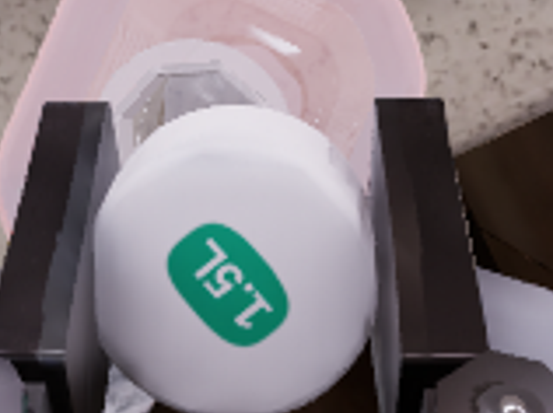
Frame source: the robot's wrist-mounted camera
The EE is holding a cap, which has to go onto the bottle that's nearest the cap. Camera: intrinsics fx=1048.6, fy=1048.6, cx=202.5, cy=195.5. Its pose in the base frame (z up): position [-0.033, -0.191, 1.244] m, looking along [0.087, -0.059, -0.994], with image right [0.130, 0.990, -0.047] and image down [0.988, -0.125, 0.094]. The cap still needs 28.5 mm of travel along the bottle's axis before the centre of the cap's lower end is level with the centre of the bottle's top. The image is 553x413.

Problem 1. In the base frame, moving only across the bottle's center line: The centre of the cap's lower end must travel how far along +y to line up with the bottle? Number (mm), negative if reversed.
-6
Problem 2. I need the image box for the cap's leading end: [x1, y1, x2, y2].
[106, 105, 371, 358]
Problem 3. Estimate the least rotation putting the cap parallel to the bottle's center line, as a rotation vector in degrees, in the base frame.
[-2, -6, 0]
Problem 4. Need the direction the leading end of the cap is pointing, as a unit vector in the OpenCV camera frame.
[0.07, -0.21, 0.97]
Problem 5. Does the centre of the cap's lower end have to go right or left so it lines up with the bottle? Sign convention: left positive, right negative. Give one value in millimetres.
7
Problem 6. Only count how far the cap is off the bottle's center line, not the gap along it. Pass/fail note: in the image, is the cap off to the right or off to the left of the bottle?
Off to the right
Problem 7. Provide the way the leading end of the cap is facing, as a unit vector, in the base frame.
[-0.11, 0.04, -0.99]
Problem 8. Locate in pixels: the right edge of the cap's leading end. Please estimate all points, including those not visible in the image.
(373, 236)
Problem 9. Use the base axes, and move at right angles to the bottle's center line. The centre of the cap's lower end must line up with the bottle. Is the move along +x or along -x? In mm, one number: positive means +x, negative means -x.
-10
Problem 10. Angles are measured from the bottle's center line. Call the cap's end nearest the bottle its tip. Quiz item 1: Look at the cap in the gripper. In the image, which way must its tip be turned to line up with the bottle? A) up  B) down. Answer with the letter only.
B
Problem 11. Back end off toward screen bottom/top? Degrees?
Toward screen bottom, 7°
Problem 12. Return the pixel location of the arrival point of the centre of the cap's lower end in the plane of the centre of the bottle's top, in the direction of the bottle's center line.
(241, 209)
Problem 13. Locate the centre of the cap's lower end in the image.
(238, 235)
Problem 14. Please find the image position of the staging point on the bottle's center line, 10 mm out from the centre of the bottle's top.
(187, 148)
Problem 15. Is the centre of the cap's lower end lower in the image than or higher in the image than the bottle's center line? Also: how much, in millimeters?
9 mm lower
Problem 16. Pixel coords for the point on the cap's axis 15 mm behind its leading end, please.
(232, 270)
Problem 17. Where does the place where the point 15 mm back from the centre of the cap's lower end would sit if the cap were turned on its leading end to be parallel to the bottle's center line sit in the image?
(236, 254)
